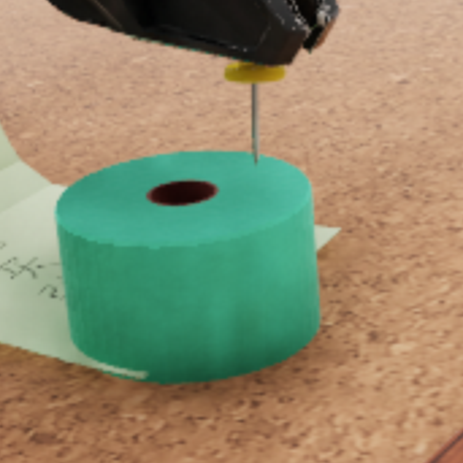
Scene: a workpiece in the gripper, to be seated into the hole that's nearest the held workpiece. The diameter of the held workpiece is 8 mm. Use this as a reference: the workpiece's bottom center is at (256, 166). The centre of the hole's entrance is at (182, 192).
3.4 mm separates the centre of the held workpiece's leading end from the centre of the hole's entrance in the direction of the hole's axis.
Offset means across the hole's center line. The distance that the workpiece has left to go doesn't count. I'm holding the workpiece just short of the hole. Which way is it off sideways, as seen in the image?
Right.
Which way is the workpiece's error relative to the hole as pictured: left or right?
Right
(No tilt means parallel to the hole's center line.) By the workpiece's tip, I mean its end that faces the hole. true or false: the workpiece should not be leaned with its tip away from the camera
false
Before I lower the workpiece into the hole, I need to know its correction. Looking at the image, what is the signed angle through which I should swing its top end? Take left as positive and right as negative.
4°
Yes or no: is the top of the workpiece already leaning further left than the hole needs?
no
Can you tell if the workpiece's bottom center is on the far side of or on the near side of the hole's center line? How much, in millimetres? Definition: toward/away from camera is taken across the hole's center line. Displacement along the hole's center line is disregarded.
Near side, 1.7 mm
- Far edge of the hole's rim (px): (182, 181)
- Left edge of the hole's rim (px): (149, 195)
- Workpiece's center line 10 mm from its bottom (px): (255, 89)
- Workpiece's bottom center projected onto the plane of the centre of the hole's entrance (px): (258, 190)
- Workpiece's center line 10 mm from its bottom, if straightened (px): (250, 92)
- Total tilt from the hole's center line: 10 deg
